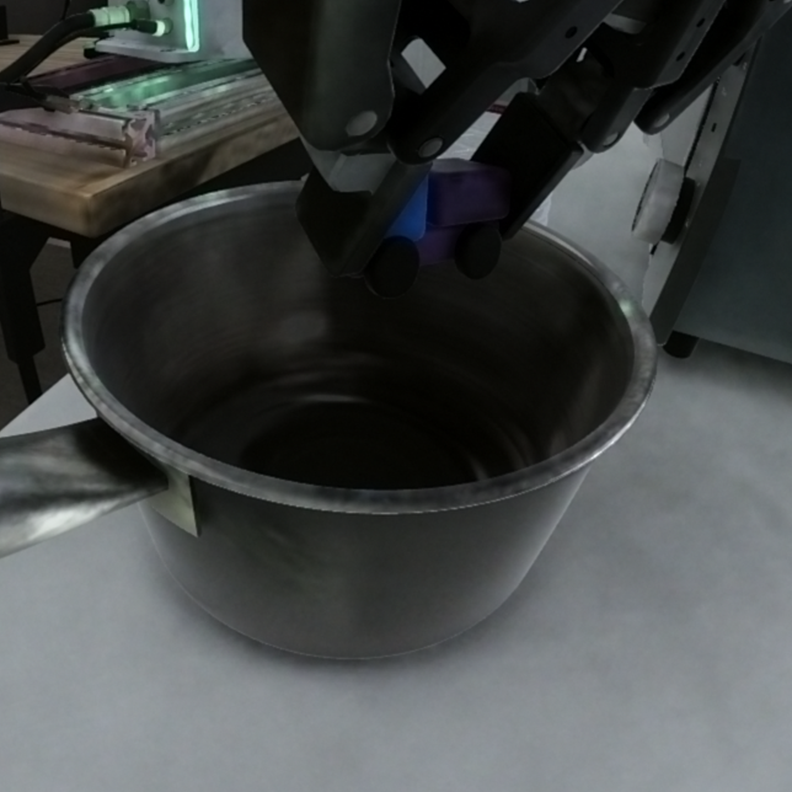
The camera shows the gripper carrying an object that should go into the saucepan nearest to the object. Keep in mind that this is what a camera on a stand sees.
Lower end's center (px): (409,275)
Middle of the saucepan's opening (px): (363,280)
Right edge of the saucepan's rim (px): (630,307)
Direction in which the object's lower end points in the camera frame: [-0.02, 0.94, 0.33]
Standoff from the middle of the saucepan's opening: 3 mm
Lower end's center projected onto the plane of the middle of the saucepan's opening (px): (408,286)
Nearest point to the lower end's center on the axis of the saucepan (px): (364,268)
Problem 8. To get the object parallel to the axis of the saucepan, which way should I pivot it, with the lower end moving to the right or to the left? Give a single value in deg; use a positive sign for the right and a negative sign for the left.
-3
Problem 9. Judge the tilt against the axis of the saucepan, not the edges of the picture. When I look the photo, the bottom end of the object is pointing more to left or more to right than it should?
right
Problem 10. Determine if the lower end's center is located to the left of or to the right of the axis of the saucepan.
Right
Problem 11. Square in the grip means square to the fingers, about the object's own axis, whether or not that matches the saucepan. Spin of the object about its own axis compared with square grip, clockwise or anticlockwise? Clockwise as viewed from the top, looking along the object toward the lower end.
Clockwise
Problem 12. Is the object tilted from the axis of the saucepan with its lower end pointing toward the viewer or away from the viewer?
Toward
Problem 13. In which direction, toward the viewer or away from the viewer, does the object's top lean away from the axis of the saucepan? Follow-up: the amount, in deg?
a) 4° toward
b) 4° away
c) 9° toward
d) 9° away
d
